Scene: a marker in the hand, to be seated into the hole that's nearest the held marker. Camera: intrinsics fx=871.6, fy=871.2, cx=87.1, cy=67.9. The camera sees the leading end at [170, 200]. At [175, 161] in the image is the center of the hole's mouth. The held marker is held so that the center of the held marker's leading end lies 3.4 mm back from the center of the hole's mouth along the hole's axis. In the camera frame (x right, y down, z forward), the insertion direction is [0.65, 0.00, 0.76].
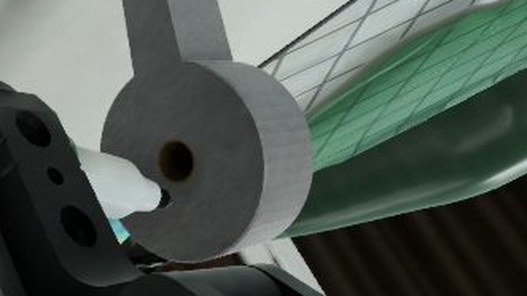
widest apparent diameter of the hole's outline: 41 px
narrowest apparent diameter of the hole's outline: 33 px
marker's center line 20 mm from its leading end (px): [105, 185]
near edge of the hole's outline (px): [192, 158]
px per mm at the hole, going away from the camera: 3.9
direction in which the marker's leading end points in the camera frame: [0.69, 0.25, 0.68]
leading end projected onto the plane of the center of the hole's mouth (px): [179, 199]
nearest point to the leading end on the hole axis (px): [166, 162]

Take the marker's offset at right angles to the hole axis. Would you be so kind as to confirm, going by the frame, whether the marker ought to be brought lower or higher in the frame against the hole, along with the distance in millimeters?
Higher, 7.9 mm

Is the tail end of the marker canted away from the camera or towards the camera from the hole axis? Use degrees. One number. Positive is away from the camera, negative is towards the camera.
1
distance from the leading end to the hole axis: 8.0 mm
